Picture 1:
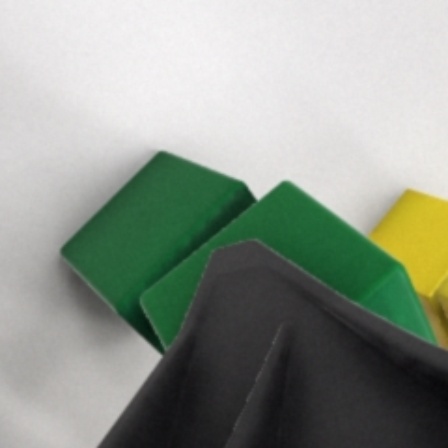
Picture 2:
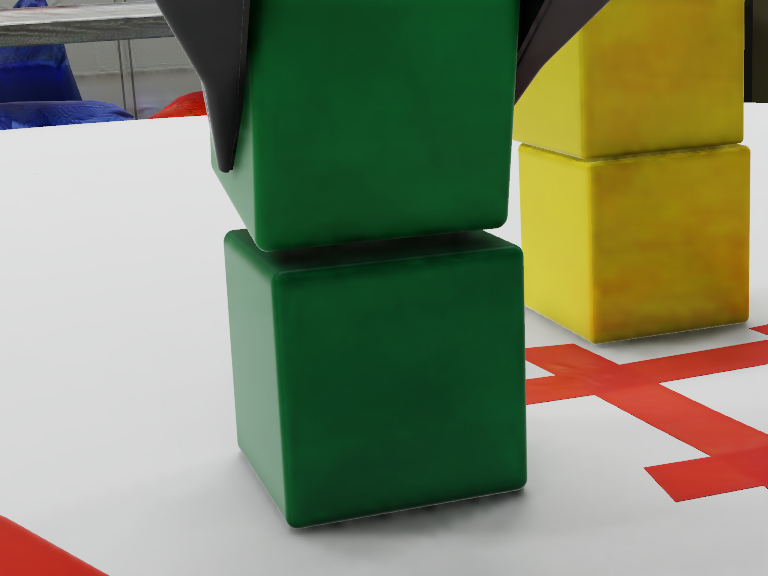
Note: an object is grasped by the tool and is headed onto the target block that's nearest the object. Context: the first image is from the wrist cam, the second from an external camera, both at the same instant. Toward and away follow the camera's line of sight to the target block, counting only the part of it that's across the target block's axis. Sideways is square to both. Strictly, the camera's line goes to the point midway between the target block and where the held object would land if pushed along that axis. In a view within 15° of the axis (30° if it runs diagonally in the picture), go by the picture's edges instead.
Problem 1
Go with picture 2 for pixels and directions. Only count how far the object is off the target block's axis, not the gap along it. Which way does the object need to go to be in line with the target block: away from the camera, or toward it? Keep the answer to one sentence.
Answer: It needs to go toward the camera.

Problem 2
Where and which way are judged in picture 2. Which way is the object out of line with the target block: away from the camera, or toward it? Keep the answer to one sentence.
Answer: It is out of line away from the camera.

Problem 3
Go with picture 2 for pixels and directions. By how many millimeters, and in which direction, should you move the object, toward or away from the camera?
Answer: 5.1 mm toward the camera

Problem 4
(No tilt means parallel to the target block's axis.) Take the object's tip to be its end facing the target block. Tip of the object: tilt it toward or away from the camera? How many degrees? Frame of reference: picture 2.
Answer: Toward, 10°

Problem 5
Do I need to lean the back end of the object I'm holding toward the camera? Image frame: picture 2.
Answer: No.

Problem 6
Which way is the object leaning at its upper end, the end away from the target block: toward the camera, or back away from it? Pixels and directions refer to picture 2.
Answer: Toward the camera

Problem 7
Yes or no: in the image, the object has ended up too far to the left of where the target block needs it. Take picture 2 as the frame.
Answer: Yes

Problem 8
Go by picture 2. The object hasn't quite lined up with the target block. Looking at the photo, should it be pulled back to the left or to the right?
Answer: It should be pulled back to the right.

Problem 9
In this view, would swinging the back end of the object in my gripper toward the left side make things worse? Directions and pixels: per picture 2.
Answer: No

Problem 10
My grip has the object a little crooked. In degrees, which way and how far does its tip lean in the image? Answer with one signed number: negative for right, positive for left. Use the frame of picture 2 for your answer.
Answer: 3°

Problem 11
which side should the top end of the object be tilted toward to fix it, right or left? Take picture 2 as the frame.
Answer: left
